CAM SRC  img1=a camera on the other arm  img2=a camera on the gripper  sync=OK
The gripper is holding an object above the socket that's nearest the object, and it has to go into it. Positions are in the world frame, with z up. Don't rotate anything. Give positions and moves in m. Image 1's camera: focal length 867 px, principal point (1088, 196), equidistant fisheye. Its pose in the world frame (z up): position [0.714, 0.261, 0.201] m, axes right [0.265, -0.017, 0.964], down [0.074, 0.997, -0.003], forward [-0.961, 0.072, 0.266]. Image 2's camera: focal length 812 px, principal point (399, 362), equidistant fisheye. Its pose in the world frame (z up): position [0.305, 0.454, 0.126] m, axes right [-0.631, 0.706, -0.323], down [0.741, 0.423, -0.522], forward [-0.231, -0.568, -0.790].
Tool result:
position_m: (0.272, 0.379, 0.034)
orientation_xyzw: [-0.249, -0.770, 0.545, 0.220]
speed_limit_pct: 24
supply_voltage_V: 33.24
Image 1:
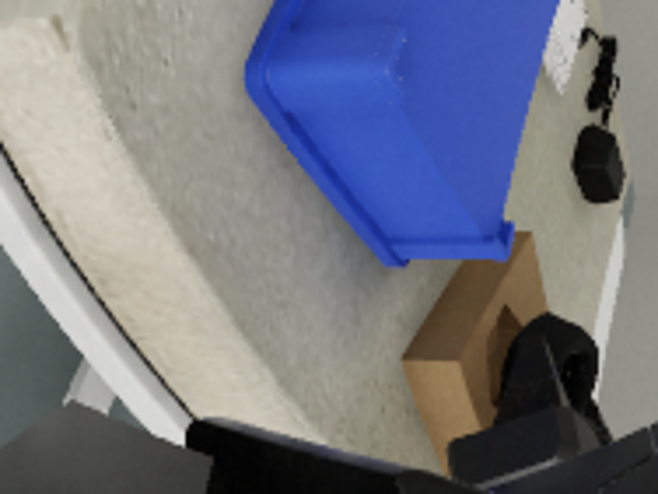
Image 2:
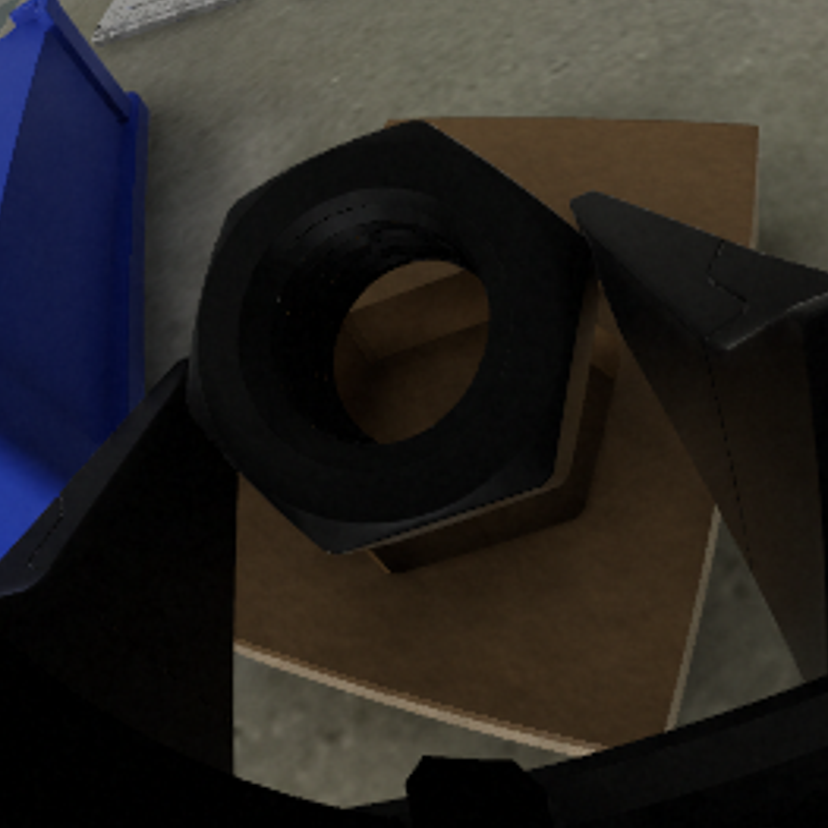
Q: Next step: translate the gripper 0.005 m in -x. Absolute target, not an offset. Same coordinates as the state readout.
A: (0.267, 0.379, 0.034)
